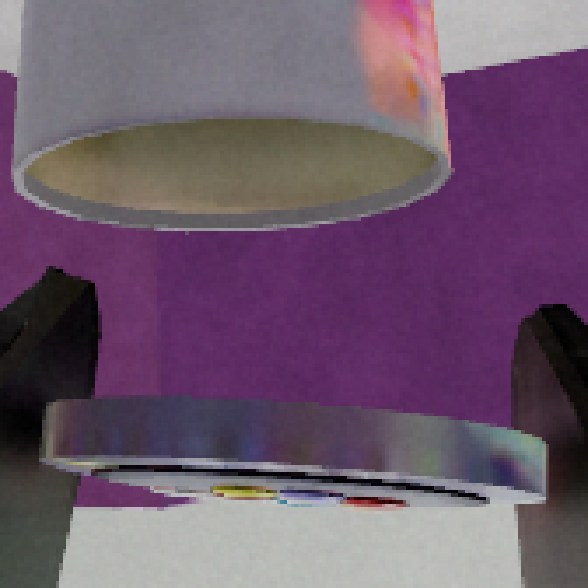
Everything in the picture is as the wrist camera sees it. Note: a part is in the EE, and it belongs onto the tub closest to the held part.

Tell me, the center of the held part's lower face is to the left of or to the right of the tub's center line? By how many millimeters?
5.1 mm right
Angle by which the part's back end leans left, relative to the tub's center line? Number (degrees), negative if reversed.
6
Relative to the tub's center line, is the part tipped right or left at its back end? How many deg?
6° left
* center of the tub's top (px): (232, 182)
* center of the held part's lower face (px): (292, 430)
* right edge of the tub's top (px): (373, 178)
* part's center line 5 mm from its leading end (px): (288, 484)
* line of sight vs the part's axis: 85°
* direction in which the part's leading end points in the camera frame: [0.07, -0.96, 0.28]
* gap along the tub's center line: 24.8 mm
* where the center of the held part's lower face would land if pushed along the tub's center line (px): (283, 180)
